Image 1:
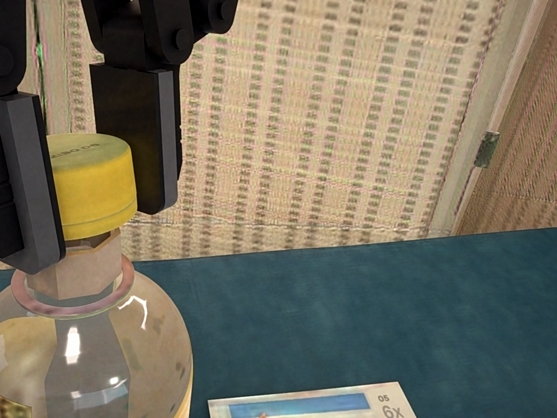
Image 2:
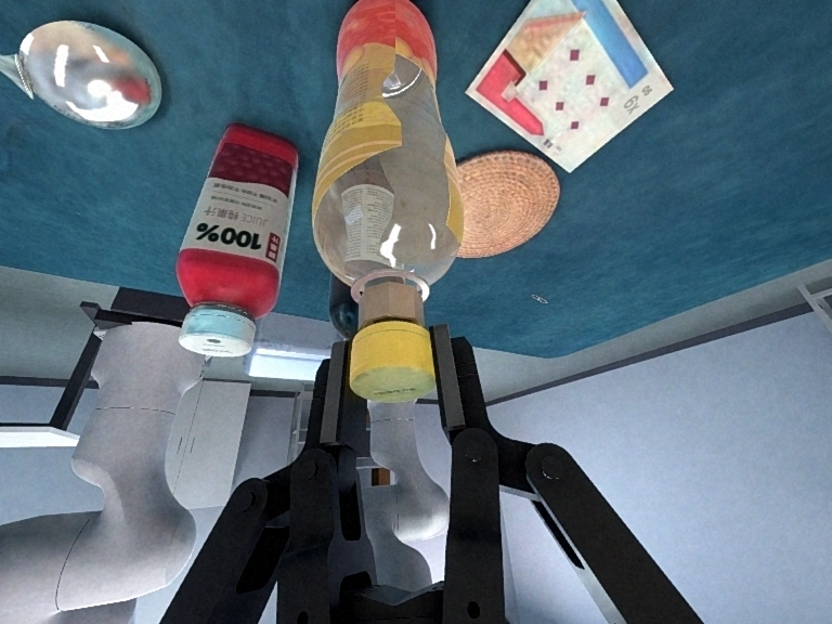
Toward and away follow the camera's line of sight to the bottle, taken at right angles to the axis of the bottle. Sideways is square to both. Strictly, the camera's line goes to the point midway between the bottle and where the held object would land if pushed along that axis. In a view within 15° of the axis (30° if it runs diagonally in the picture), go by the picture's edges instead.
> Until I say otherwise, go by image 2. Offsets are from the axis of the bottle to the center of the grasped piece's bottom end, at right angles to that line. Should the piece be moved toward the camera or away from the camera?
toward the camera
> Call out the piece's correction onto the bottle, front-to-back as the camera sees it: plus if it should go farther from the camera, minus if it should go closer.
-2 mm
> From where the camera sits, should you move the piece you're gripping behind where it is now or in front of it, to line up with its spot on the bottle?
In front
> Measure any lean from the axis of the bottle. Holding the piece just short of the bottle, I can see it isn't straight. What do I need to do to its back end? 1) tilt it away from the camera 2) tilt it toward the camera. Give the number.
1
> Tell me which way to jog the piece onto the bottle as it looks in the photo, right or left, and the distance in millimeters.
Left, 1 millimeter
